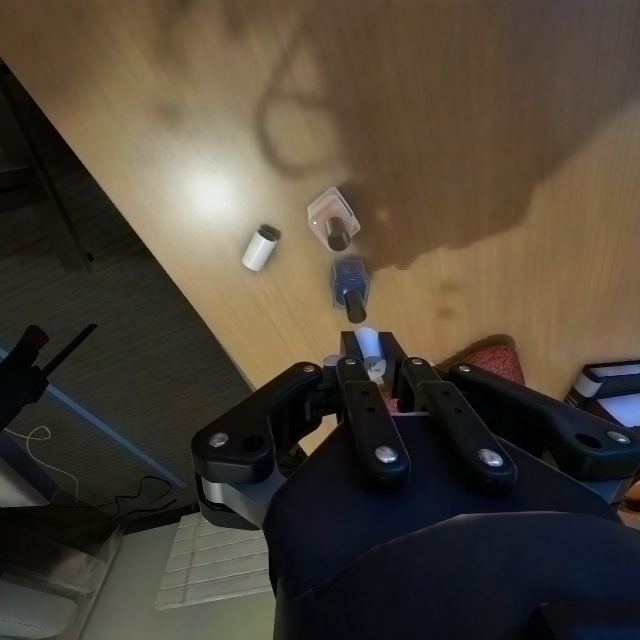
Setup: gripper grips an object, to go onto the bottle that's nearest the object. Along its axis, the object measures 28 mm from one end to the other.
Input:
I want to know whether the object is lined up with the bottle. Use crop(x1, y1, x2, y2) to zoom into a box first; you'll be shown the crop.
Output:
crop(300, 290, 410, 400)
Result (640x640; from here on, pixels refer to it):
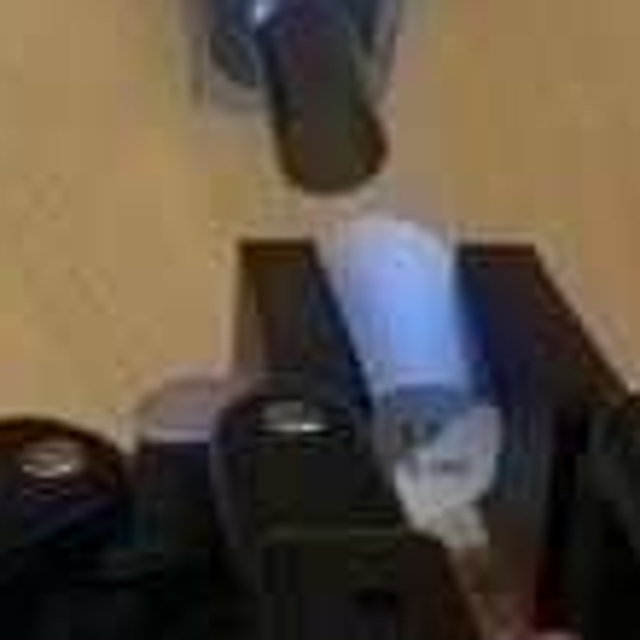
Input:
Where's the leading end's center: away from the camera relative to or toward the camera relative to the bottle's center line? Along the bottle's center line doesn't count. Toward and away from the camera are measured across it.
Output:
Away
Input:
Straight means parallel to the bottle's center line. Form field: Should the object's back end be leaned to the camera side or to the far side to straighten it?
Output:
The back end should be leaned 5° to the far side.
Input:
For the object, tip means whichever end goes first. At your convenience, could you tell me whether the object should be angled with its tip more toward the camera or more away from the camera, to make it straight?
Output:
Toward
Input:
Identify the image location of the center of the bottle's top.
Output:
[332, 150]
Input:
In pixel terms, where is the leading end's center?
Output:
[373, 286]
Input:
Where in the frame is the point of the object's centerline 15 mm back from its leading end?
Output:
[395, 372]
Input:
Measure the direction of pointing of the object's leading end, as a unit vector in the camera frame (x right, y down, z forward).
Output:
[-0.01, -0.50, 0.87]
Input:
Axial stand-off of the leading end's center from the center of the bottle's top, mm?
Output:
23 mm
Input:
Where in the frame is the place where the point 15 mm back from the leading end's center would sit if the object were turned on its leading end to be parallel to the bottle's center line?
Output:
[400, 381]
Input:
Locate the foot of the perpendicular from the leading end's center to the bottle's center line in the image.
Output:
[366, 274]
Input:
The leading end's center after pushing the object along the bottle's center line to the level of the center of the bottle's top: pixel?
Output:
[338, 161]
